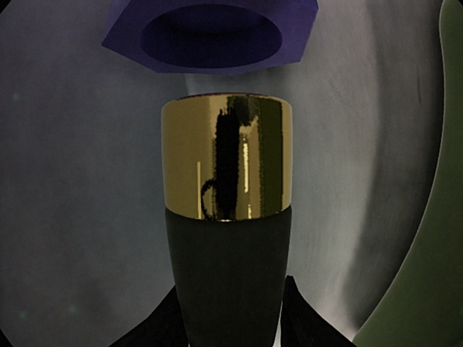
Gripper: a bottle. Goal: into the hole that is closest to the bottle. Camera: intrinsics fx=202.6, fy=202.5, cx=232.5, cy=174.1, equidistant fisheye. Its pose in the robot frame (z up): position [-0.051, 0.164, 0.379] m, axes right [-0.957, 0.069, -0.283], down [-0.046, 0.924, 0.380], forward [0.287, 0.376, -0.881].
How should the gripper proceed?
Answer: Move the bottle 5.7 mm left and 2.6 mm towards the camera. Then slide it straight in.
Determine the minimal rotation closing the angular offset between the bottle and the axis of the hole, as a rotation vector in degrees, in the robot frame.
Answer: [-1, 0, -1]
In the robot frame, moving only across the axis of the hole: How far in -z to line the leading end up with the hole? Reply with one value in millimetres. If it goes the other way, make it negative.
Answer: -4.4
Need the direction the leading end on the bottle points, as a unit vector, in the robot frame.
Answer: [0.02, -0.97, -0.24]
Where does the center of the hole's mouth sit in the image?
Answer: [210, 45]
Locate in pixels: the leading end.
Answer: [226, 107]
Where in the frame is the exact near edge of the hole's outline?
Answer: [208, 3]
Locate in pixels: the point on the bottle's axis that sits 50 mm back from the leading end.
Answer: [229, 243]
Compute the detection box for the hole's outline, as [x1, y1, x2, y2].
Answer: [139, 3, 282, 68]
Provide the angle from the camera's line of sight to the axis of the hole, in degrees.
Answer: 63 deg
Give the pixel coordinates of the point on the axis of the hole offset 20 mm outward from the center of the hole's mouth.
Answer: [209, 98]
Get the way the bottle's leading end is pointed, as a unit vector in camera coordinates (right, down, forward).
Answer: [-0.01, -0.99, -0.15]
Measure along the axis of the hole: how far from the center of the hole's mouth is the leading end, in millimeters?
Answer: 22.8 mm
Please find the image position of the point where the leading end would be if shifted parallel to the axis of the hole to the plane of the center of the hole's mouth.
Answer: [226, 48]
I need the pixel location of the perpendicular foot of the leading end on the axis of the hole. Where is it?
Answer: [209, 106]
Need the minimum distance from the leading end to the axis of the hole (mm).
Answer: 6.3 mm
